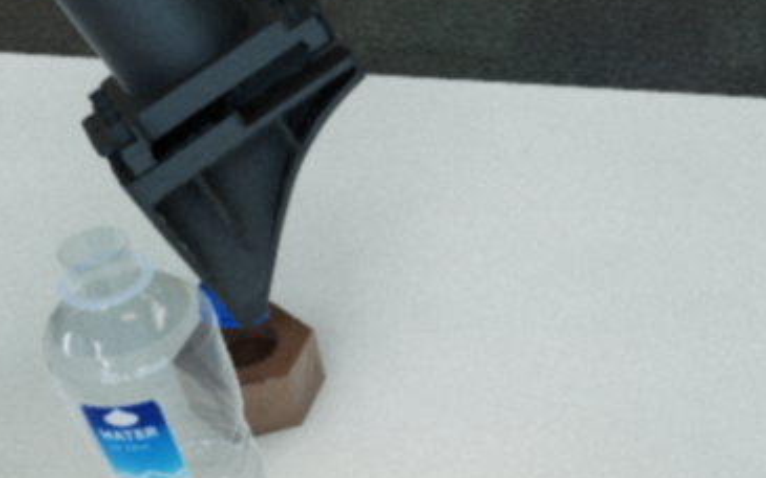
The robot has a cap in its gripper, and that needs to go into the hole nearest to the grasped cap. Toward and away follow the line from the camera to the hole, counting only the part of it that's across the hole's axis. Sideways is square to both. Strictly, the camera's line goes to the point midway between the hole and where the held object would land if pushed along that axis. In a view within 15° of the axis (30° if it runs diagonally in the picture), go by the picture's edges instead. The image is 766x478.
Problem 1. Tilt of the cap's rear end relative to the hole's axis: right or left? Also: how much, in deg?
right, 12°
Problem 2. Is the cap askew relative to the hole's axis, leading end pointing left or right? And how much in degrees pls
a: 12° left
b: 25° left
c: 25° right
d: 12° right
a
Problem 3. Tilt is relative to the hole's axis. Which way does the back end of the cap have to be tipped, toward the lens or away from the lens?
Toward the lens
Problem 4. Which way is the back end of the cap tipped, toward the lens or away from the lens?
Away from the lens
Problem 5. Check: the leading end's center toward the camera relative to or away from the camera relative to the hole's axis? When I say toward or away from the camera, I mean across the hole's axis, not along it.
away
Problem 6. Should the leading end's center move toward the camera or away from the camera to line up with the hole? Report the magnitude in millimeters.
toward, 6 mm
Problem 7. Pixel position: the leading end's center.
(234, 315)
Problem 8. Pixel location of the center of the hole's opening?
(243, 344)
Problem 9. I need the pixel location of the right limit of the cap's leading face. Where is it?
(269, 312)
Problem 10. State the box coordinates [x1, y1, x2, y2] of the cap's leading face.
[199, 303, 269, 327]
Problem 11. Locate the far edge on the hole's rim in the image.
(236, 324)
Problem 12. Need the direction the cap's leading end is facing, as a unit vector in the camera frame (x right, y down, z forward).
[-0.06, 0.89, 0.45]
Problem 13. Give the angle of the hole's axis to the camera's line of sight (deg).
51°
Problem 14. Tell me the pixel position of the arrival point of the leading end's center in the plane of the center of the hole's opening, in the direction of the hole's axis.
(241, 336)
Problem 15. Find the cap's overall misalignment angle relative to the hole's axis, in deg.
19°
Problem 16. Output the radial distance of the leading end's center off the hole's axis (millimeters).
6 mm
